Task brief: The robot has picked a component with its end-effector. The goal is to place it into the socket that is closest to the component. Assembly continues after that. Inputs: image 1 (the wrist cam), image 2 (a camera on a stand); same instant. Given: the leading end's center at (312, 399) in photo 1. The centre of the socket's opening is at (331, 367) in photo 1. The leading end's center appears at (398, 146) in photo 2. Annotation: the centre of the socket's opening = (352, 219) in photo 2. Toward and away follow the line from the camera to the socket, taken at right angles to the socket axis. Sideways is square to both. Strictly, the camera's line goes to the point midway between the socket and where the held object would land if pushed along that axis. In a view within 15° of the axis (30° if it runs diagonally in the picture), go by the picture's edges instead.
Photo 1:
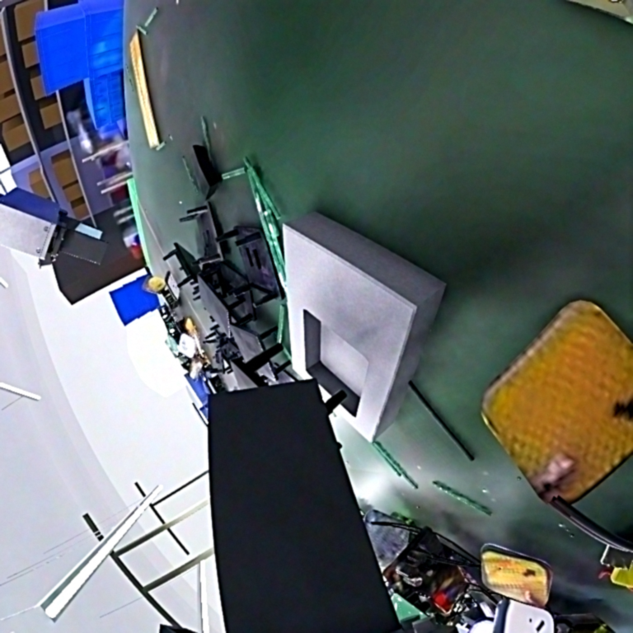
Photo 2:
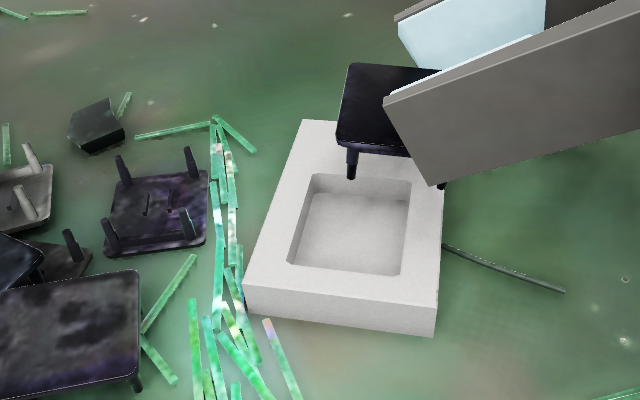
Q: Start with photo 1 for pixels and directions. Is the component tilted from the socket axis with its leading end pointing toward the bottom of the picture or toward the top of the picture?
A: Up
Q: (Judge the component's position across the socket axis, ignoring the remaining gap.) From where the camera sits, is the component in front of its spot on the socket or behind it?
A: in front
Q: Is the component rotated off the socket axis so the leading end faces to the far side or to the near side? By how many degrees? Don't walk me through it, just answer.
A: Far side, 1.8°
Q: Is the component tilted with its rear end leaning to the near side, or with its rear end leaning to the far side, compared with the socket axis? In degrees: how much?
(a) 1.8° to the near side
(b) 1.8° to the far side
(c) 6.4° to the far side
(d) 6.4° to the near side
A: a
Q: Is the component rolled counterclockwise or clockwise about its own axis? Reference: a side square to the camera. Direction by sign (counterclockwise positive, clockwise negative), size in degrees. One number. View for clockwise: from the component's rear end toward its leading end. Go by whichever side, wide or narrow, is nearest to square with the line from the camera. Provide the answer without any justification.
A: 26.4
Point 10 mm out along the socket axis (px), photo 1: (314, 379)
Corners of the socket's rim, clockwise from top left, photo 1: (303, 306), (369, 360), (356, 419), (305, 371)
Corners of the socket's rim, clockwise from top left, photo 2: (312, 172), (412, 180), (400, 277), (284, 264)
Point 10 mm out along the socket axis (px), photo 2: (351, 199)
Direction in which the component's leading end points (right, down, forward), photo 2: [-0.01, 0.71, 0.71]
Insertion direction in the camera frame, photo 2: [0.06, 0.72, 0.69]
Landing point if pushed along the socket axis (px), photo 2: (396, 195)
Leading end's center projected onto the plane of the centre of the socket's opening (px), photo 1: (356, 366)
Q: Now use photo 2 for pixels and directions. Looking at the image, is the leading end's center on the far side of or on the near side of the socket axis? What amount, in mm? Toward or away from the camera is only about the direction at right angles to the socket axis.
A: Far side, 13 mm
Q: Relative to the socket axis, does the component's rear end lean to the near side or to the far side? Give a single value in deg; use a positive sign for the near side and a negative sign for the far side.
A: 0.7
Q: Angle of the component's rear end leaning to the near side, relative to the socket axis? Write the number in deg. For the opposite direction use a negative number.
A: 0.7
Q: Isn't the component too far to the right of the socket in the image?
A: Yes
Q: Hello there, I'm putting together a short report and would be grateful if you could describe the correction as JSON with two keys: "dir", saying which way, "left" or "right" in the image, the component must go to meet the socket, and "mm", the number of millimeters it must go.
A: {"dir": "left", "mm": 16}
